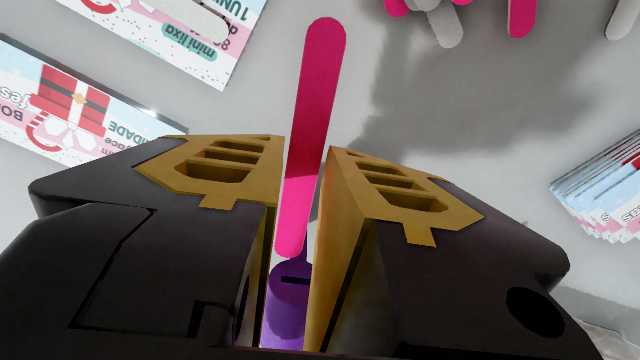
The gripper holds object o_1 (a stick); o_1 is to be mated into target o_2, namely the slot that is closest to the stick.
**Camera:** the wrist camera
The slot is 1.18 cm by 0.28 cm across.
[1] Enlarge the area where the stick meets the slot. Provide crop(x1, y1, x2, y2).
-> crop(220, 180, 370, 330)
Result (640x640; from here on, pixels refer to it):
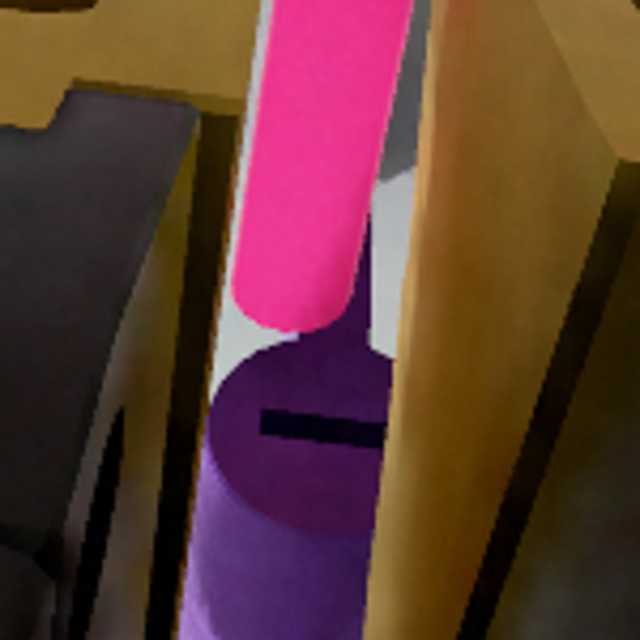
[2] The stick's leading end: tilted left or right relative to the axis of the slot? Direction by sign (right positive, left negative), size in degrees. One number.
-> 0
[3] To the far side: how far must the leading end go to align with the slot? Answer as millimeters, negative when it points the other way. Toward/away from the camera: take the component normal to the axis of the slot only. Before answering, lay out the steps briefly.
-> Leading end at [283, 327], slot at [328, 429]
Gap along the axis ≈ 6.9 mm
Pushed straight in, it lands at [273, 380]
Its miss has a component of 36.9 px to the far side
Scale that way ≈ 9.21 px/mm
Offset = 36.9 / 9.21 = 4.0 mm
So: -4.0
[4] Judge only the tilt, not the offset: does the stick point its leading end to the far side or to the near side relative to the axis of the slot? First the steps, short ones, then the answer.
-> If it were straight, the stick would be seen about 42° from end-on
It's seen about 44° from end-on
Its back end leans 44 - 42 = 2° to the far side, so its leading end points to the near side
So: near side
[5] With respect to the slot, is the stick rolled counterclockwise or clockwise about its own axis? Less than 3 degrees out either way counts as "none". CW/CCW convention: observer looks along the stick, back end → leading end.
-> none
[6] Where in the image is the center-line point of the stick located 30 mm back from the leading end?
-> [335, 43]
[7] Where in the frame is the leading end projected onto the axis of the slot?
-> [340, 376]
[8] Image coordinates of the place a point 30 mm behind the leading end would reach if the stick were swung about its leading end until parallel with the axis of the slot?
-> [336, 51]
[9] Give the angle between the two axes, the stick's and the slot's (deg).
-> 2 degrees
